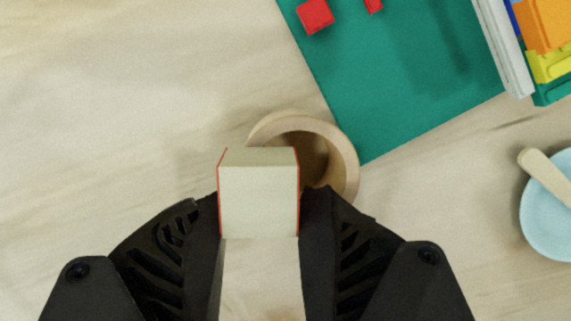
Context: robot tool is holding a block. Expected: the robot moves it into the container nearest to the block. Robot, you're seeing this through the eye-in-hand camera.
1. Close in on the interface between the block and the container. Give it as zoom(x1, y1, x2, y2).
zoom(120, 30, 410, 320)
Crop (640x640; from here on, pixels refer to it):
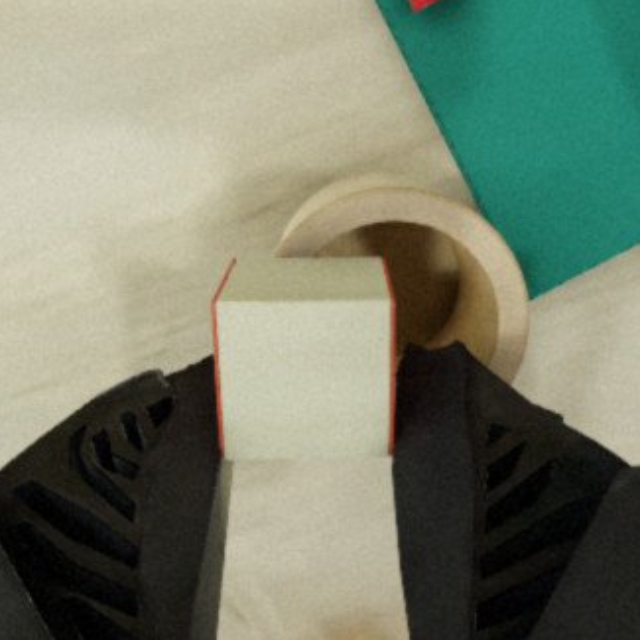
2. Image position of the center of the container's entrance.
(394, 326)
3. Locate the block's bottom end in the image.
(310, 325)
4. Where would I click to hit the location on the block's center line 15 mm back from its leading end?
(308, 352)
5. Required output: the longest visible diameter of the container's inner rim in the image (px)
211
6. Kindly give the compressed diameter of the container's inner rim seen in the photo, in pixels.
203
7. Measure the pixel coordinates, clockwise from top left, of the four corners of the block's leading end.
(233, 257), (384, 256), (383, 388), (240, 390)
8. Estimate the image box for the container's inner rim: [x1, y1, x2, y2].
[288, 221, 498, 425]
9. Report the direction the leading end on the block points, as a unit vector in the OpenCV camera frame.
[-0.04, -0.29, 0.96]
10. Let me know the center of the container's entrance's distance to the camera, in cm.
15.9 cm
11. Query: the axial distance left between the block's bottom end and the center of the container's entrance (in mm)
3.1
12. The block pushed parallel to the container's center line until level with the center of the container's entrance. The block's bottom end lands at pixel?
(311, 321)
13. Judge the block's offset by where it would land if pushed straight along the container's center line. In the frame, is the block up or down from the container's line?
It's up from the line in the frame.
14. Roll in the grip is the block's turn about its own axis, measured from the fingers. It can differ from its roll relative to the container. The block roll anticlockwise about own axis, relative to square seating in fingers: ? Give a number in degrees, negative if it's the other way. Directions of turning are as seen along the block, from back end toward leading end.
-1.5
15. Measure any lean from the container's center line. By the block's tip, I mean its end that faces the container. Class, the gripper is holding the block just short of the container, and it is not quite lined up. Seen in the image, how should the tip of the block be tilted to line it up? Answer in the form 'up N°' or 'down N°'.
down 5.2°
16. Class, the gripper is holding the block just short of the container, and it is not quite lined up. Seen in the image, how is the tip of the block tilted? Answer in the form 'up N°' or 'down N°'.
up 5.2°
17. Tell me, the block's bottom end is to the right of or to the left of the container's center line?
left
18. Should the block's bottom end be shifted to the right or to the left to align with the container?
right
